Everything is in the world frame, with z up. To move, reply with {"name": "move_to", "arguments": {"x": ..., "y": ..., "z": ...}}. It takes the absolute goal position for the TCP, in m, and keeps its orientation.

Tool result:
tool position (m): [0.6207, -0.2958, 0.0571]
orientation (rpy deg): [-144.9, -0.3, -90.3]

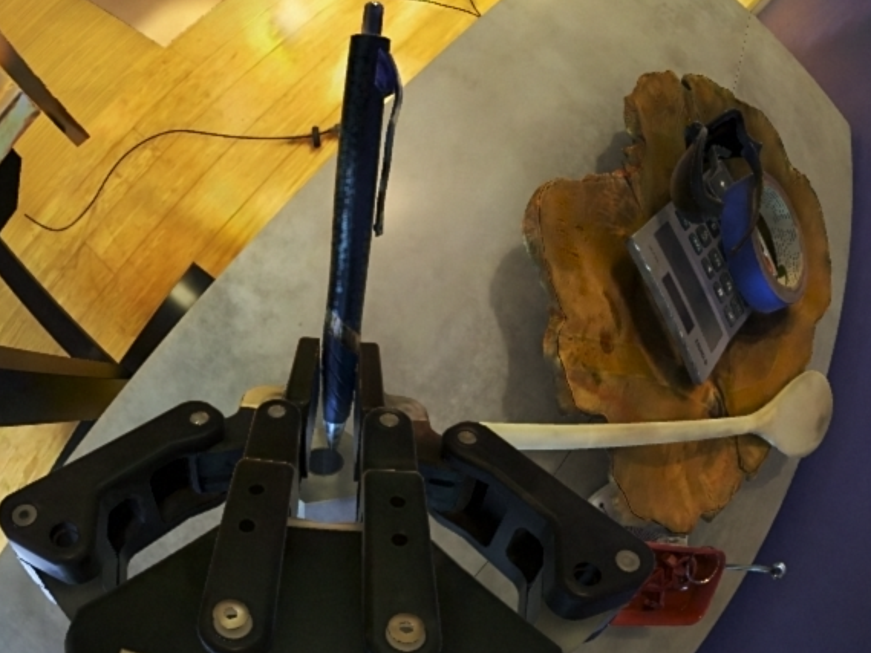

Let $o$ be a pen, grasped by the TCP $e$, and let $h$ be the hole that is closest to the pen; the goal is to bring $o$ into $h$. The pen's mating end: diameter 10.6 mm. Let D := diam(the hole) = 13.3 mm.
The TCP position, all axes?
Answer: [0.6207, -0.2958, 0.0571]
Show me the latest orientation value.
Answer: [-144.9, -0.3, -90.3]
